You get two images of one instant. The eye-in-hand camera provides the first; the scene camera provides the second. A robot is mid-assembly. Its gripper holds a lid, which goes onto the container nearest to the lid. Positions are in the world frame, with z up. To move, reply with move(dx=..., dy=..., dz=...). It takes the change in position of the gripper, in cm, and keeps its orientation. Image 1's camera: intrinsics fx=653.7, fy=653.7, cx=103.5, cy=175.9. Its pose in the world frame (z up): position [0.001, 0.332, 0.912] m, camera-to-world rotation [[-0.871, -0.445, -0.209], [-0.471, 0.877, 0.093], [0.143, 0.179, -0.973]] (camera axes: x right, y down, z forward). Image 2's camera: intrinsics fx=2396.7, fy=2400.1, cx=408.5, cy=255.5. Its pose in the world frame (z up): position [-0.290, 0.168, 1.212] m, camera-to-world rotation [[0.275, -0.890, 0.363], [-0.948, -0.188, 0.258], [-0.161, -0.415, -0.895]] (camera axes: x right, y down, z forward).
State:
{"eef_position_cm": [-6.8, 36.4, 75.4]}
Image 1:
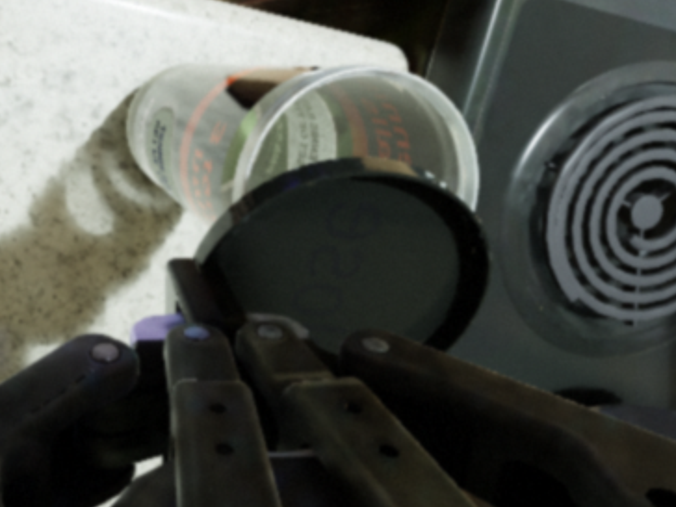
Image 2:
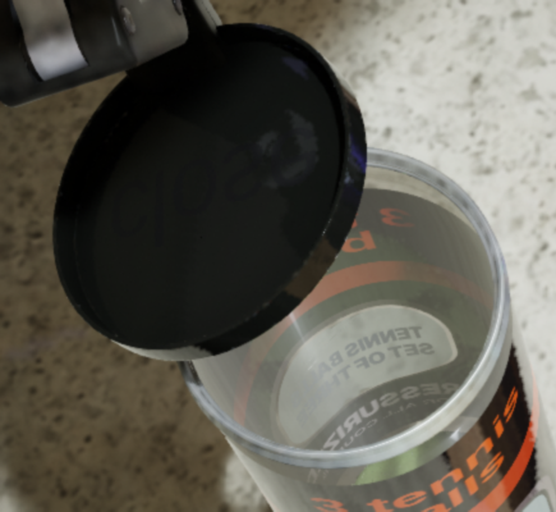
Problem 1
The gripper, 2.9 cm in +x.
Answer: move(dx=2.9, dy=0.0, dz=0.0)
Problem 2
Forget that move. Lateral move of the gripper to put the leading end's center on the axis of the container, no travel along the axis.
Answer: move(dx=-0.9, dy=-2.6, dz=0.0)
